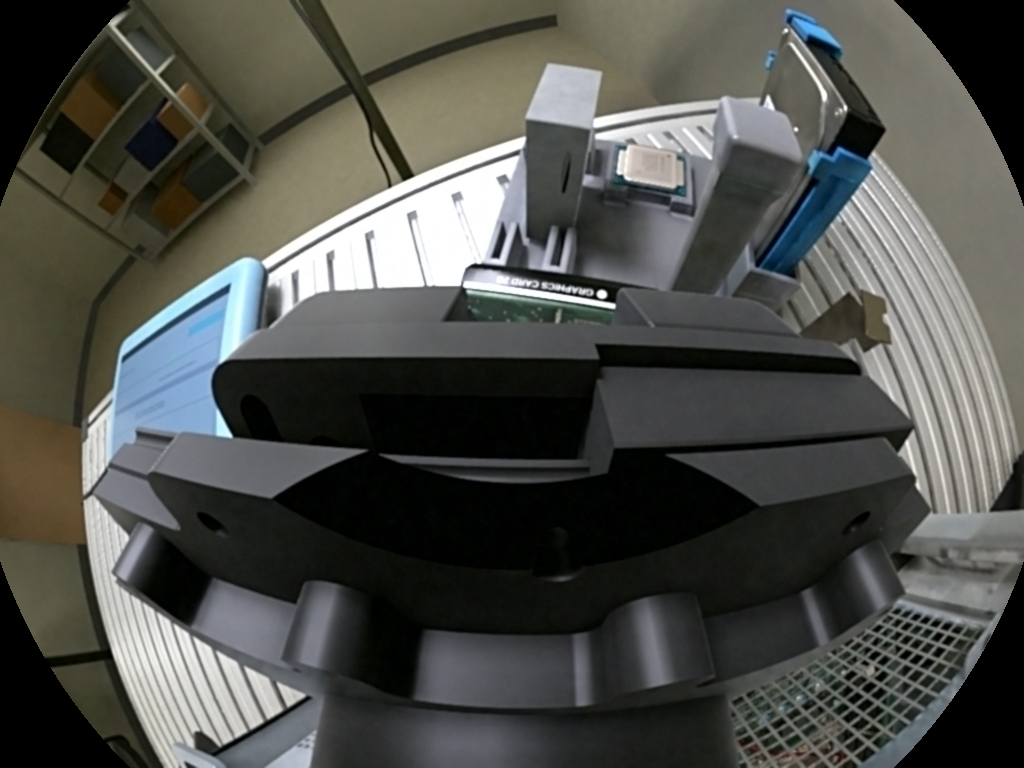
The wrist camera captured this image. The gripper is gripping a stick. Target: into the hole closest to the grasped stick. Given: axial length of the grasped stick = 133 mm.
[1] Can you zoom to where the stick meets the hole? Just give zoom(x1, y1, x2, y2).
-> zoom(500, 100, 820, 420)
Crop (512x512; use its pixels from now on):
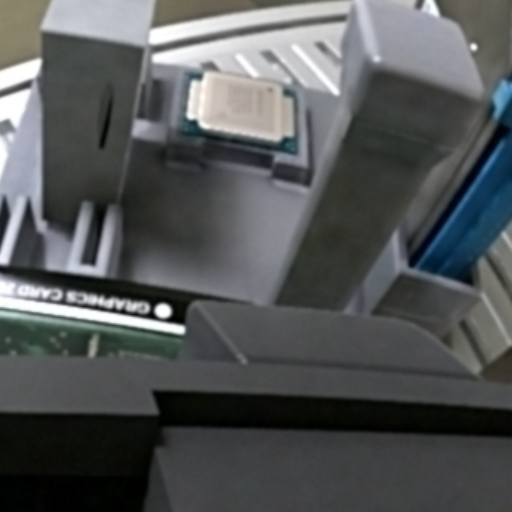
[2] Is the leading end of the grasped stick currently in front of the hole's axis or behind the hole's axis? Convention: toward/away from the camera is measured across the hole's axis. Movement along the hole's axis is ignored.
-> behind
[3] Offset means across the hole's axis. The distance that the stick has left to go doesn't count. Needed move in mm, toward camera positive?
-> 7 mm
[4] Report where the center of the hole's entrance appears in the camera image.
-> [104, 117]
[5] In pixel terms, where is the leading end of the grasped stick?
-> [92, 353]
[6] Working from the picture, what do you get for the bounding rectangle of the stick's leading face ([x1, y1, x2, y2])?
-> [85, 328, 100, 374]
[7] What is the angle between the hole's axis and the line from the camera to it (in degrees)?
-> 44°
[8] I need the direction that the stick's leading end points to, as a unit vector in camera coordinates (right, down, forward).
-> [0.23, -0.95, 0.22]
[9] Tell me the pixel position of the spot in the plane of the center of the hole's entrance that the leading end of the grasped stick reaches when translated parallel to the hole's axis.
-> [135, 139]
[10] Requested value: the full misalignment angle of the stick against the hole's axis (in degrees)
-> 0°
